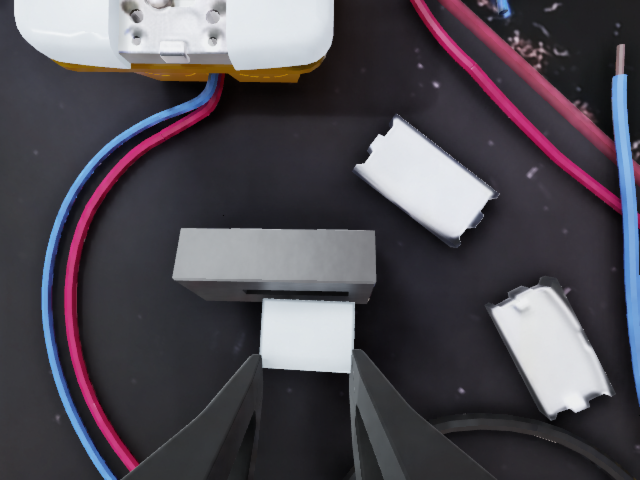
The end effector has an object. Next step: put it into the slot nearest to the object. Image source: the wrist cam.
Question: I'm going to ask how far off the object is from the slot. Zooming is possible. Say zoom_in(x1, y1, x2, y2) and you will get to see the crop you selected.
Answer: zoom_in(150, 180, 420, 450)
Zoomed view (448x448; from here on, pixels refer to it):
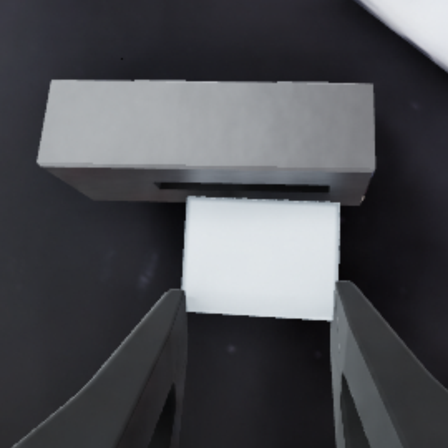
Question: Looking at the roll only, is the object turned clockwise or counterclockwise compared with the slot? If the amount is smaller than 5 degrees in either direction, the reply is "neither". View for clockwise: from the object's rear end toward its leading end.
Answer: neither
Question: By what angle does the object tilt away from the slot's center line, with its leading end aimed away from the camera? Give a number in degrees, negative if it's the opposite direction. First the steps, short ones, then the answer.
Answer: If it were straight, the object would be seen about 78° from end-on
It's seen about 91° from end-on
Its rear end leans 91 - 78 = 13° away from the camera, so its leading end points toward the camera
Final answer: -13
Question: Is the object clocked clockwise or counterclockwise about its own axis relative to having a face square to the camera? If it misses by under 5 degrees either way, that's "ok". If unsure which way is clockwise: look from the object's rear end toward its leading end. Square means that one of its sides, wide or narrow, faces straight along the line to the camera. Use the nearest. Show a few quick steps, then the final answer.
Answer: Across its leading end, its midline runs from (188, 196) to (340, 202)
Square to the camera, that would run from (186, 196) to (339, 202)
So it's rolled about 8° counterclockwise
Final answer: Counterclockwise
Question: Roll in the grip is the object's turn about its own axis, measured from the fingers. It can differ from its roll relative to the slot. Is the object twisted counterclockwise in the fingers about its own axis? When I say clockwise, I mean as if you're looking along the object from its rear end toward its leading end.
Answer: Yes
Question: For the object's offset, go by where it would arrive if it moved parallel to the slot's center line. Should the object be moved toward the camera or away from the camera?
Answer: toward the camera
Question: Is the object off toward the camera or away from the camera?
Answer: away from the camera
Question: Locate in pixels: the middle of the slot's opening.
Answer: (242, 187)
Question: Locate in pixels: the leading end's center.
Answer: (263, 199)
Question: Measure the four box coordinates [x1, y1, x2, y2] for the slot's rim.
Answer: [152, 181, 330, 192]
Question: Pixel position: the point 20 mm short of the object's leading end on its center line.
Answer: (258, 315)
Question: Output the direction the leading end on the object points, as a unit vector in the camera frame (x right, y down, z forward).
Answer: [0.04, -0.99, 0.14]
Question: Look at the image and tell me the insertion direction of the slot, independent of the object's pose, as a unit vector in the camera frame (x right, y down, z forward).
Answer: [0.03, -0.93, 0.36]
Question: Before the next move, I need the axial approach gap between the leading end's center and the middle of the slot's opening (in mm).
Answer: 1.6 mm
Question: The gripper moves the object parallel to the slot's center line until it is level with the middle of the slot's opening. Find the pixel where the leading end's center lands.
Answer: (263, 190)
